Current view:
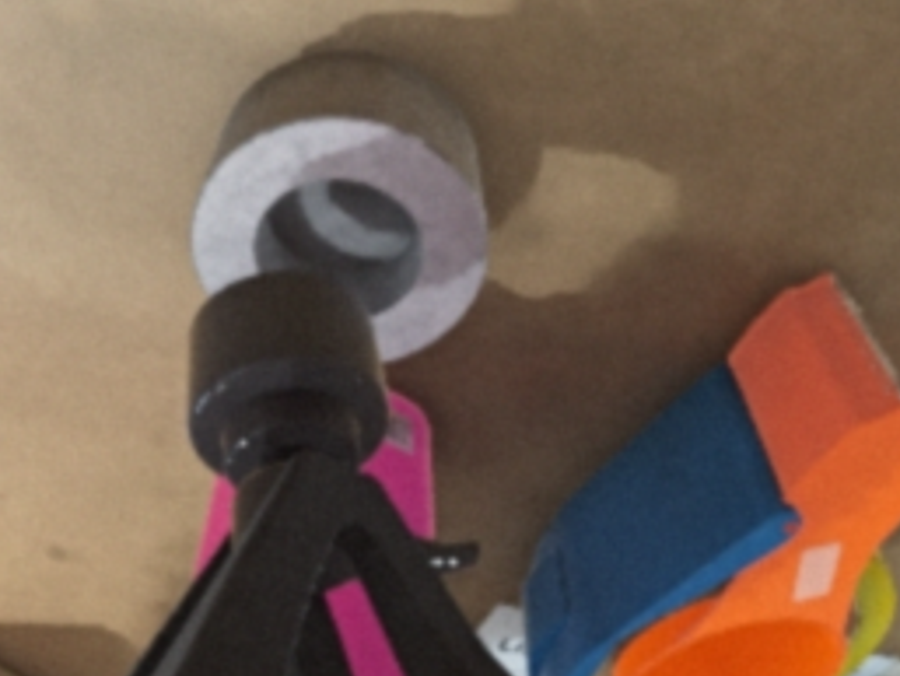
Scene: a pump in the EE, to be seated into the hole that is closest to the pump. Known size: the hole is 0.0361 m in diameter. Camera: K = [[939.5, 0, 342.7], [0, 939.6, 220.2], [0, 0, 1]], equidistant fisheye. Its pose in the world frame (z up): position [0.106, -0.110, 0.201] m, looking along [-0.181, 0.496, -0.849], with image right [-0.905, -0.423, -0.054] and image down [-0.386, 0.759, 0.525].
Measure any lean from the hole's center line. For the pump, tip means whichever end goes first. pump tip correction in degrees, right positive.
10
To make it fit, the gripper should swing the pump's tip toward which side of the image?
Right
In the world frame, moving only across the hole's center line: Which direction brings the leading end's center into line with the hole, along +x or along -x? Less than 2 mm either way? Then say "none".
-x
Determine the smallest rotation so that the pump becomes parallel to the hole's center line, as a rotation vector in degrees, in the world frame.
[0, 10, 0]
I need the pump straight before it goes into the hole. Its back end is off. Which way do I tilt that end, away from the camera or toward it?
Toward the camera.
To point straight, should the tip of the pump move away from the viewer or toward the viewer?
away
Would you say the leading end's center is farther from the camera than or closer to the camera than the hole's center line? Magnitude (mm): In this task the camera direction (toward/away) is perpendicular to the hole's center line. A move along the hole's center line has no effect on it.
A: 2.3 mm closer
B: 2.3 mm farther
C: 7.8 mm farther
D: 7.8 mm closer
B
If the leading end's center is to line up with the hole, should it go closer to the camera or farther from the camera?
Closer
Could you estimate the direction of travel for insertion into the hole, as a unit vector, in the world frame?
[0.00, 0.00, -1.00]
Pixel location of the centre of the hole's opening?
(338, 253)
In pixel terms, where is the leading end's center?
(281, 343)
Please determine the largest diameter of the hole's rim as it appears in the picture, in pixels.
170 px
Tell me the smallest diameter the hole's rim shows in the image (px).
141 px
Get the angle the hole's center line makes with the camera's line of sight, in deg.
34°
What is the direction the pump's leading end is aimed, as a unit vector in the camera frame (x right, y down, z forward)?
[-0.11, -0.59, 0.80]
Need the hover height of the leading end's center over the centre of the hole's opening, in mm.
29.1 mm
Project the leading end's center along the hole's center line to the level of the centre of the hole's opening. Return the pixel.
(296, 257)
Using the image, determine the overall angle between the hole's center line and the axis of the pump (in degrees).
10°
